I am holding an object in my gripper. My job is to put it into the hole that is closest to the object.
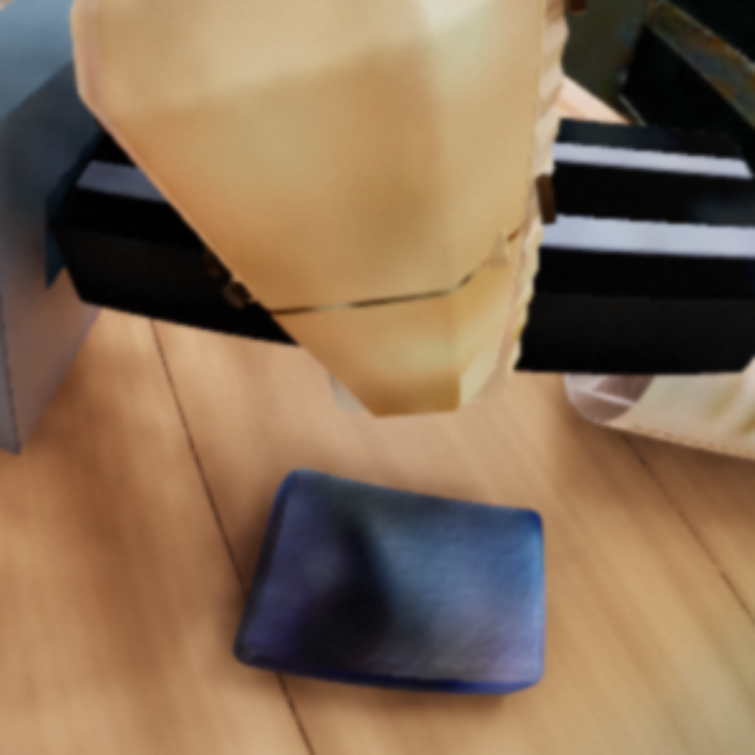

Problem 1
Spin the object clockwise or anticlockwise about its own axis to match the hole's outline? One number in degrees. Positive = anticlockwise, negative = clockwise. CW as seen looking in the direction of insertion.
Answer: -11

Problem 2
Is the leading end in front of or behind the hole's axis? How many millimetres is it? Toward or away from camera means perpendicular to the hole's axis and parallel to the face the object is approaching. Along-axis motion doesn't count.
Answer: Hard to tell from this view: probably between 3 mm in front and 7 mm behind. A closer look or another angle would help.

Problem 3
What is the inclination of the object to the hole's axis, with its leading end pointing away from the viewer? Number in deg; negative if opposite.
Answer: 10

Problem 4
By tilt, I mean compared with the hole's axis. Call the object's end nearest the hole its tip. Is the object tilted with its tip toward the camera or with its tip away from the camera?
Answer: It's tilted 10° with its tip away from the camera.

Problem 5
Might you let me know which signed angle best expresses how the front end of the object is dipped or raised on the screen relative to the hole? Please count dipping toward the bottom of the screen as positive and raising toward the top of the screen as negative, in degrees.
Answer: +8°

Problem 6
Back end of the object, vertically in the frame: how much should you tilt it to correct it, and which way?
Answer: 8°, down

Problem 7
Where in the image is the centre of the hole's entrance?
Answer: (95, 180)

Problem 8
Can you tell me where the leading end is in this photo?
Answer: (108, 184)

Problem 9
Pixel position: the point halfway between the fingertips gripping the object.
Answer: (450, 235)

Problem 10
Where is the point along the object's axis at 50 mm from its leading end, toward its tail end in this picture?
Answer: (306, 212)

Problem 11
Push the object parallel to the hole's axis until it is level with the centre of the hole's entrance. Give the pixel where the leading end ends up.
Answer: (95, 180)

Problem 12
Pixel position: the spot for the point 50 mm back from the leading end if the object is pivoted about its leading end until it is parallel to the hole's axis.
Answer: (300, 242)
